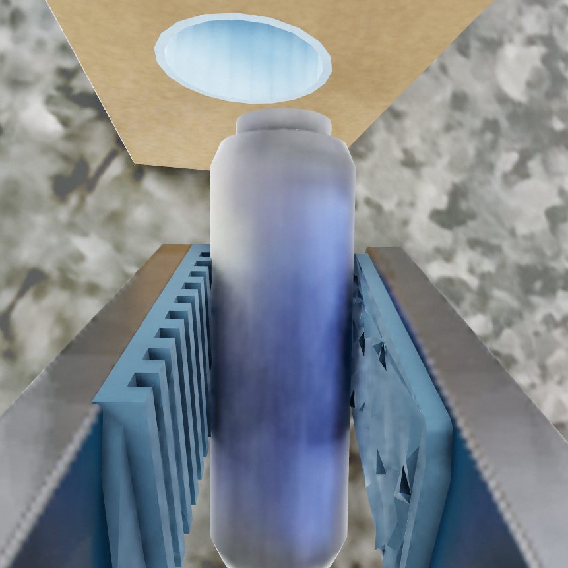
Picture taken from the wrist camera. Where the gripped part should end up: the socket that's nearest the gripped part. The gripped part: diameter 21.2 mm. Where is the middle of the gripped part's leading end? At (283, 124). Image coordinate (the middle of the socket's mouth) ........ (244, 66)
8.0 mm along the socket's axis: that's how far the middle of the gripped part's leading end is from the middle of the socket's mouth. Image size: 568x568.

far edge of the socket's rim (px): (246, 100)
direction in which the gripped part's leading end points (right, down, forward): [0.01, -1.00, -0.07]
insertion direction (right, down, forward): [0.04, -1.00, 0.00]
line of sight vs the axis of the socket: 64°
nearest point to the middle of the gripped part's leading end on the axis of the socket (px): (242, 121)
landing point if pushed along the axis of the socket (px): (286, 69)
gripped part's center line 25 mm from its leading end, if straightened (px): (276, 293)

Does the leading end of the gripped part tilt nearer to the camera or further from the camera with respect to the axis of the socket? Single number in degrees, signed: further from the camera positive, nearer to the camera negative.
-4

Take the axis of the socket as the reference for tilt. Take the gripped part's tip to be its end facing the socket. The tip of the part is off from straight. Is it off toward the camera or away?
toward

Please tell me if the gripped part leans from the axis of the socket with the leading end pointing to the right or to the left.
left

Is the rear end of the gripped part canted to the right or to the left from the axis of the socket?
right

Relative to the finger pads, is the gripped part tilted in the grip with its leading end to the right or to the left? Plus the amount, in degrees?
0°
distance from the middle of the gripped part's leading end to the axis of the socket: 6.1 mm
